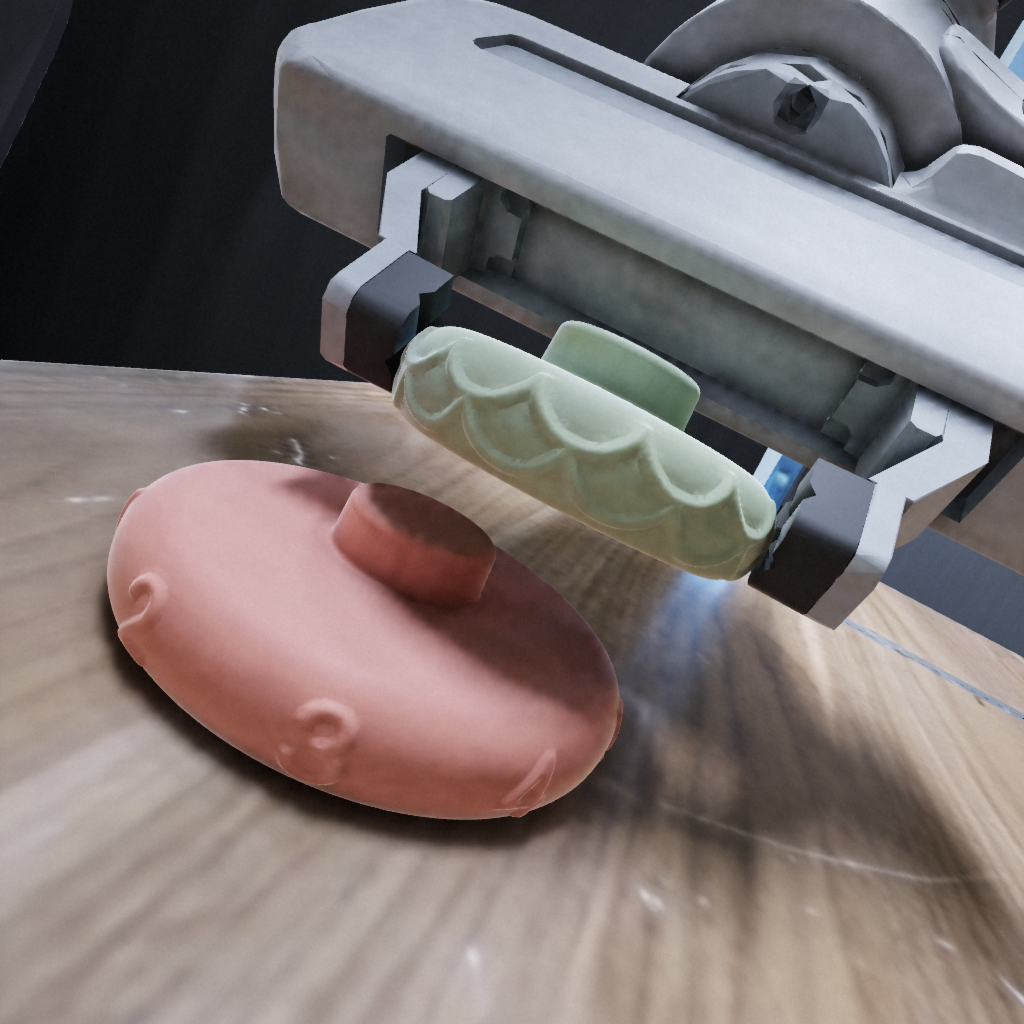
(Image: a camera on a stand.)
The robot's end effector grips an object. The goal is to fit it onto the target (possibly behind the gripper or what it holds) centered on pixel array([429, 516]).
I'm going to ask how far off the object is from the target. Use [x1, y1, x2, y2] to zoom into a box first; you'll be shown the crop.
[250, 300, 780, 830]
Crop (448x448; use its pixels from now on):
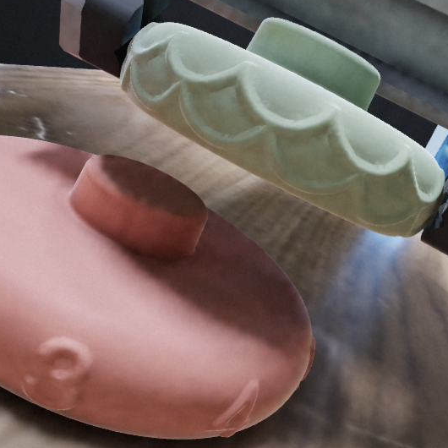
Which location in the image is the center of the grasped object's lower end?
[260, 167]
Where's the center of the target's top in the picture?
[151, 183]
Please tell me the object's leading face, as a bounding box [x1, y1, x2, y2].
[121, 97, 400, 244]
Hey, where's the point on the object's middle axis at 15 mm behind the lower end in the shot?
[295, 100]
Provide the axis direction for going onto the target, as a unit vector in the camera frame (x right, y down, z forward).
[-0.44, 0.87, 0.24]
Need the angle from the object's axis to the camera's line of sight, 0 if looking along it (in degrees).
87
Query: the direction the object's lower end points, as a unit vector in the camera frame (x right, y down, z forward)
[-0.46, 0.88, 0.10]
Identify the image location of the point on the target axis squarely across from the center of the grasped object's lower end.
[175, 132]
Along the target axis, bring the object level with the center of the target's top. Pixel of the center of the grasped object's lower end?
[235, 214]
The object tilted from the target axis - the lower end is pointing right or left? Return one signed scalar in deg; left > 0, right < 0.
1
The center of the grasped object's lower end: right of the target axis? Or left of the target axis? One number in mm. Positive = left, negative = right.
-18
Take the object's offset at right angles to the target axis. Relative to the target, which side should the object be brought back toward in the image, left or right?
Left
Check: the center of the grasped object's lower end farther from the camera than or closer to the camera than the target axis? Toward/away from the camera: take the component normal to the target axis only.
farther
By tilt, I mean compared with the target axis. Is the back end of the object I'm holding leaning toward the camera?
No.
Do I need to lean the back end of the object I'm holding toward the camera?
Yes.
